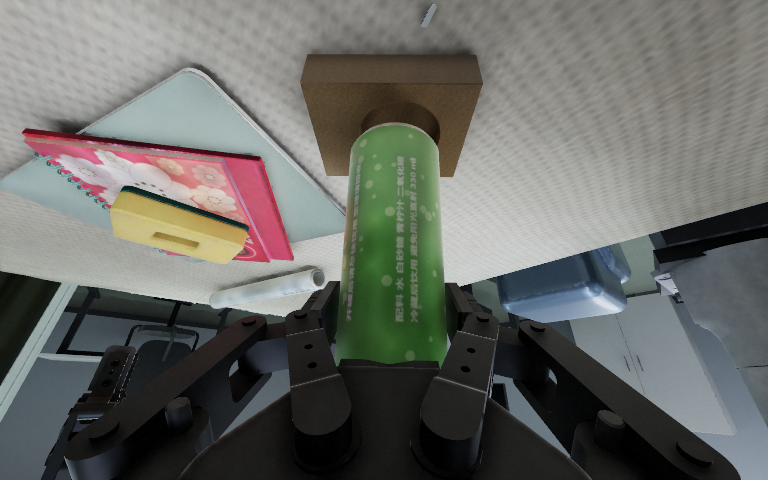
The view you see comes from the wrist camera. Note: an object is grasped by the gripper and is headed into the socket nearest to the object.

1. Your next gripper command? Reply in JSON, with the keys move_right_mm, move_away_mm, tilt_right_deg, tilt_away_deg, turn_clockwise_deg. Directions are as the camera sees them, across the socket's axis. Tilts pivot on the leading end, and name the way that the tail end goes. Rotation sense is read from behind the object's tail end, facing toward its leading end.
{"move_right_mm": 3.1, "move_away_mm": 7.8, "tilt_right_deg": 1, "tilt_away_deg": -9, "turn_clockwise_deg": 0}
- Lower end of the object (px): (394, 148)
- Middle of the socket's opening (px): (399, 138)
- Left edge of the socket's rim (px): (358, 138)
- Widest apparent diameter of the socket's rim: 82 px
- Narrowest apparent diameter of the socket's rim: 65 px
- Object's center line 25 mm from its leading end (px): (393, 182)
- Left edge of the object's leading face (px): (356, 148)
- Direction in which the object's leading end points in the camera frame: [0.03, -0.95, 0.33]
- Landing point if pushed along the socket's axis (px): (394, 129)
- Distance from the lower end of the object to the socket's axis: 8 mm
